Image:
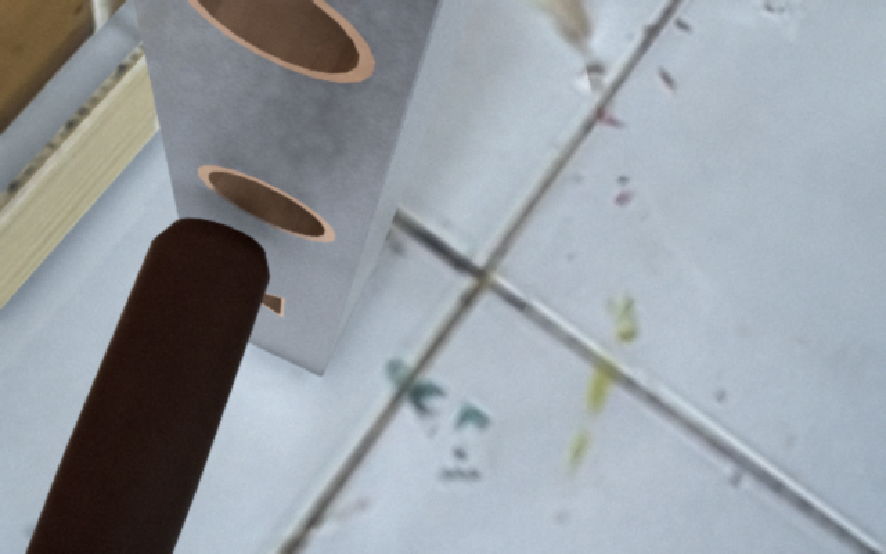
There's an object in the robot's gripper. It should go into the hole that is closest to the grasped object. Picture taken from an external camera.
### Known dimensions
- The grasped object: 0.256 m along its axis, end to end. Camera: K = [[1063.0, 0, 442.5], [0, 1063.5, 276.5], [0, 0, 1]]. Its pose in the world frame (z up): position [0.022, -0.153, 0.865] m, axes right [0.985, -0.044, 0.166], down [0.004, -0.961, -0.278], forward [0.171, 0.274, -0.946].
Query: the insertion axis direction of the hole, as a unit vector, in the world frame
[0.44, 0.90, 0.00]

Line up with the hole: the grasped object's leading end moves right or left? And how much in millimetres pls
right, 5 mm

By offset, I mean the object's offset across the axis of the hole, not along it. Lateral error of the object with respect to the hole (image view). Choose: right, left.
Left

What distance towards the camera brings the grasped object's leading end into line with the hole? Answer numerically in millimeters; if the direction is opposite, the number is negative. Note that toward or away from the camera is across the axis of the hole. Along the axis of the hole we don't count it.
13

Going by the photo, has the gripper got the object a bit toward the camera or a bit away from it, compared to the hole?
A bit away from the camera, 13 mm.

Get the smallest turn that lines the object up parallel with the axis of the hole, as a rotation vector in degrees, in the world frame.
[8, -4, -9]

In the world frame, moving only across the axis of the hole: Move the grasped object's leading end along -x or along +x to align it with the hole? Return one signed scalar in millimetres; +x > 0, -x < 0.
6

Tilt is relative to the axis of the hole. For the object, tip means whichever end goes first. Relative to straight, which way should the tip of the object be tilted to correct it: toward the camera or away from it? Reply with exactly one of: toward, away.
toward

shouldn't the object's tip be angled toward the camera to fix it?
yes

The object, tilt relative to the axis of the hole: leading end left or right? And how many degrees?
left, 7 degrees

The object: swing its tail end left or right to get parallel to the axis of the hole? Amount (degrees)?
left, 7 degrees
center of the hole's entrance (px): [266, 204]
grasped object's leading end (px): [219, 240]
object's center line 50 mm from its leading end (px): [132, 468]
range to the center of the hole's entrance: 21.4 cm
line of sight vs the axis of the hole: 72 degrees
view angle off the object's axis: 64 degrees
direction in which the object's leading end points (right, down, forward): [0.22, -0.86, 0.46]
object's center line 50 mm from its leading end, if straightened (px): [97, 462]
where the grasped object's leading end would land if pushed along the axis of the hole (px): [235, 210]
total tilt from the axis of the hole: 13 degrees
